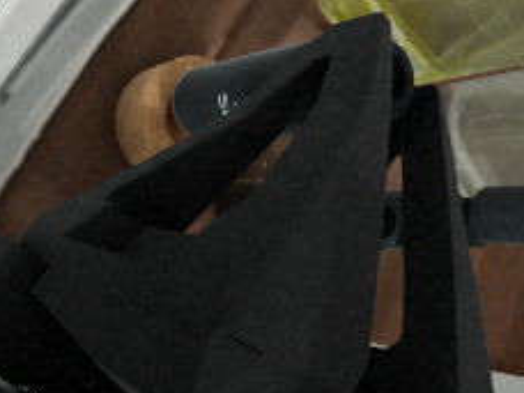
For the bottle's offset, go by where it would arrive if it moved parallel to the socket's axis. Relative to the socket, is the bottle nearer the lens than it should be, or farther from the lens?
Nearer
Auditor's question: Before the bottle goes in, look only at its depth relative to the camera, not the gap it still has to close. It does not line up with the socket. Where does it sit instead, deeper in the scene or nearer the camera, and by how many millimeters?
Nearer the camera, 3.1 mm
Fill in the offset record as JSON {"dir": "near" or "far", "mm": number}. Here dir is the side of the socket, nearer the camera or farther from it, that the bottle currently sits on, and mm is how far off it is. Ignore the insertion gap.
{"dir": "near", "mm": 3.1}
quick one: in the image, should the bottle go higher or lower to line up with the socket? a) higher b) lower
b
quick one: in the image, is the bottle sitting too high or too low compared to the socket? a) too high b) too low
a
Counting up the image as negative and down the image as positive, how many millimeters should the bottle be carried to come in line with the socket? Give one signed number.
+4.7 mm
